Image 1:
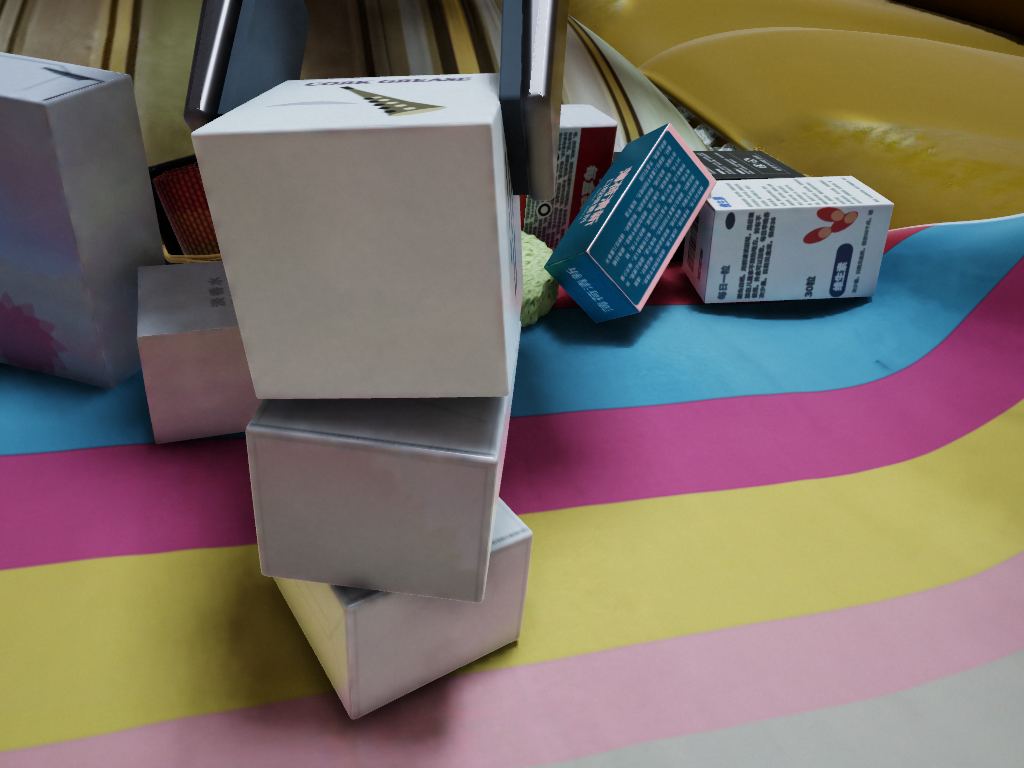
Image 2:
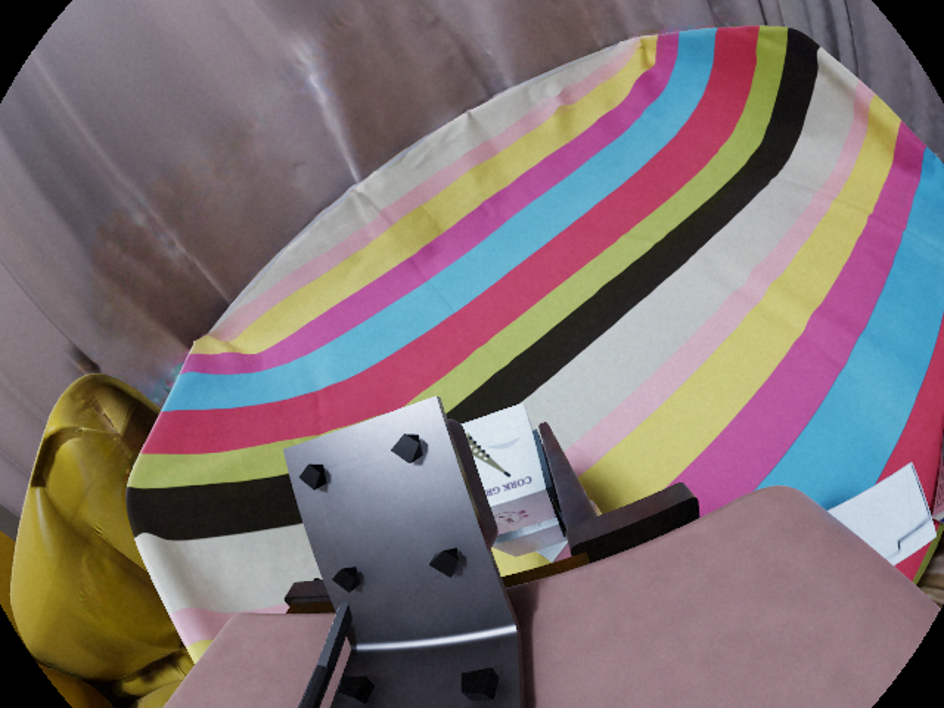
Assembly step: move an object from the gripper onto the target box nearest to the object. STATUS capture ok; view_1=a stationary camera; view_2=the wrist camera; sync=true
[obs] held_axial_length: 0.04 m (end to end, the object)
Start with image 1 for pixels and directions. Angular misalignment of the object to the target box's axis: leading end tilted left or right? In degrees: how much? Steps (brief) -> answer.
Leading end at [404, 339]
30 mm back along its center line: [380, 165]
If it were straight, that would be at [406, 169]
The difference has a component of 26.6 px left
At about 6.64 px/mm, that's 26.6 / 6.64 = 4.0 mm
Its tail end leans asin(4.0 / 30) = 8° that way, so its leading end points right
=> right, 8°

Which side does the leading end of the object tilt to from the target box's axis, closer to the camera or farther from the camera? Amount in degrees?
closer, 4°

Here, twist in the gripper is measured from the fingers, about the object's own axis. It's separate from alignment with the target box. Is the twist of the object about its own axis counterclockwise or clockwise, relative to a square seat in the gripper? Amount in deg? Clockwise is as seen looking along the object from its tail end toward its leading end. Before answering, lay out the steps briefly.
Across its leading end, its midline runs from [293, 341] to [517, 337]
Square in the fingers, that would run from [293, 341] to [517, 337]
So it's rolled about 0°
=> 0°
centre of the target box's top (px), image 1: [400, 366]
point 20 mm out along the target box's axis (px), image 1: [401, 262]
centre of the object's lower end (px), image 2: [512, 490]
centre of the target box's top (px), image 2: [517, 492]
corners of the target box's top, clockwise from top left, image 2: [474, 468], [543, 440], [567, 520], [487, 546]
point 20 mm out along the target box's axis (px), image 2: [500, 478]
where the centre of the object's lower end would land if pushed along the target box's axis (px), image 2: [516, 494]
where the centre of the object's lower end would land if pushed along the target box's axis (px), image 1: [403, 364]
